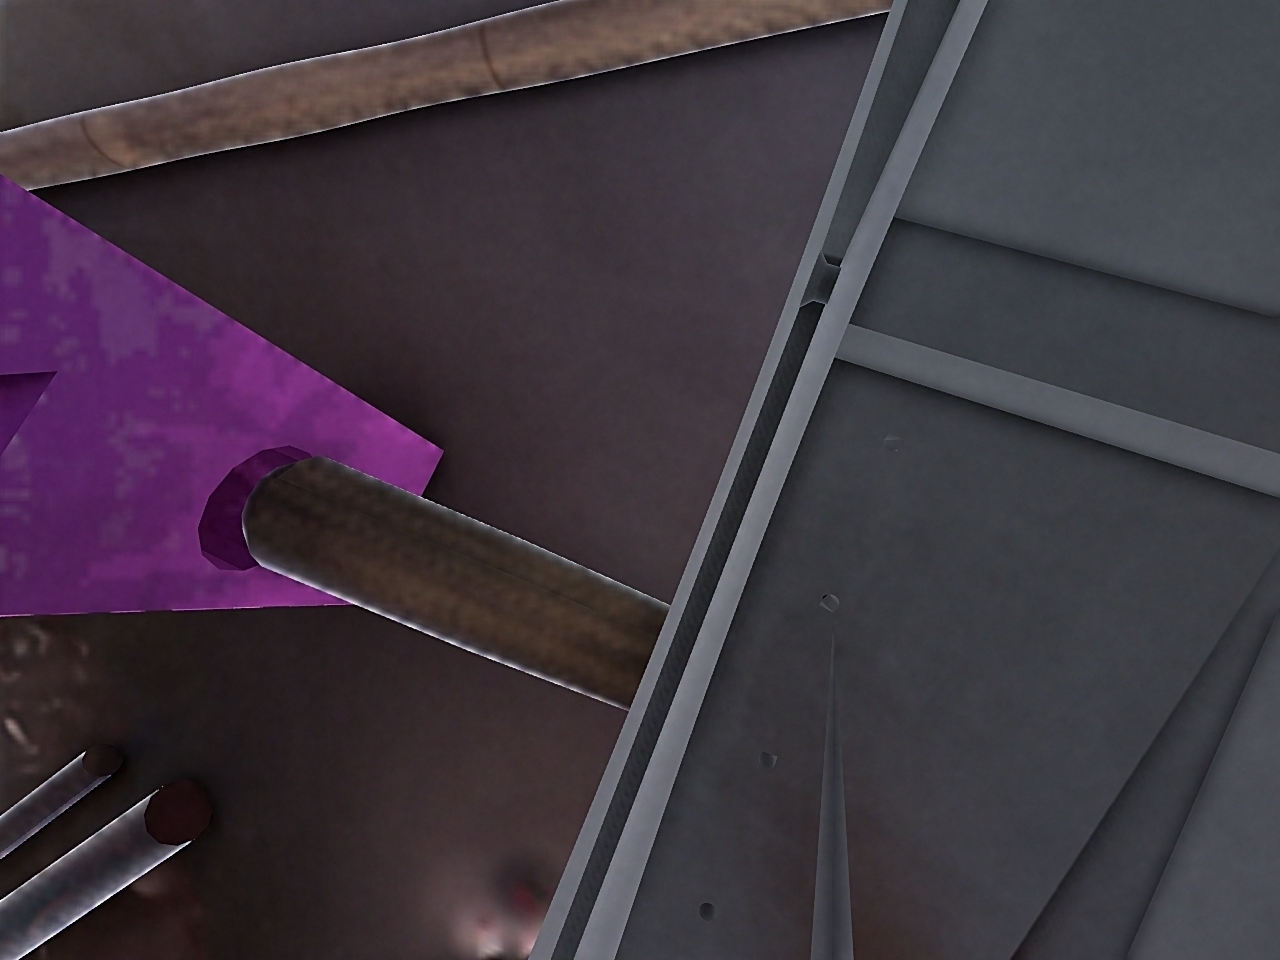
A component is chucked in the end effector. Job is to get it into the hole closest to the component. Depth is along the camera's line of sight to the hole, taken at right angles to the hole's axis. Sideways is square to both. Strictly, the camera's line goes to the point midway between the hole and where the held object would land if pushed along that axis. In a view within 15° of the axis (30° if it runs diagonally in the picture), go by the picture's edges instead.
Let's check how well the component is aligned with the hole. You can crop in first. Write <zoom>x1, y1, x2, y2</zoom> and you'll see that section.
<zoom>40, 180, 760, 900</zoom>
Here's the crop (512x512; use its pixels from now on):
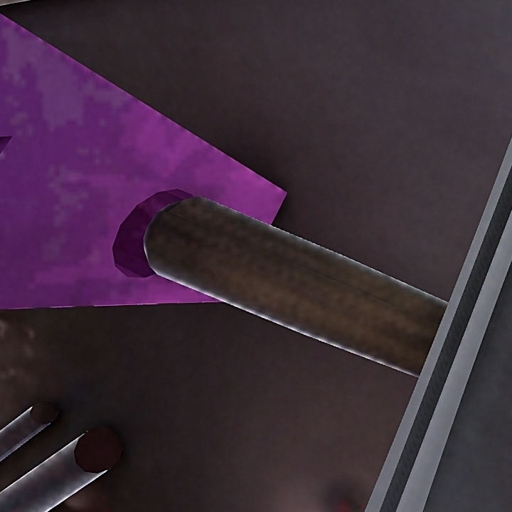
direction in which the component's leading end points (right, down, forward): [-0.93, -0.37, 0.05]
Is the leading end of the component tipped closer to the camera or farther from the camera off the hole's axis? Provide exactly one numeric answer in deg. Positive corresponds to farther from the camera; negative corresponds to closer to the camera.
-5
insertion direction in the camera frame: [-0.92, -0.38, 0.14]
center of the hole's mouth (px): (161, 233)
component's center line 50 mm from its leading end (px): (303, 284)
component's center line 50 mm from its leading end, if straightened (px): (297, 288)
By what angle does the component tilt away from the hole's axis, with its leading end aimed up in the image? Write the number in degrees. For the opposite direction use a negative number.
-2
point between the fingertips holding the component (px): (509, 368)
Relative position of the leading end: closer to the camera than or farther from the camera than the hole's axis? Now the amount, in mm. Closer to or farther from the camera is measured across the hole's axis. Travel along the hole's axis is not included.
closer, 1.7 mm
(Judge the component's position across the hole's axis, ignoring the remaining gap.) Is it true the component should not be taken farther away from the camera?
No
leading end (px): (168, 228)
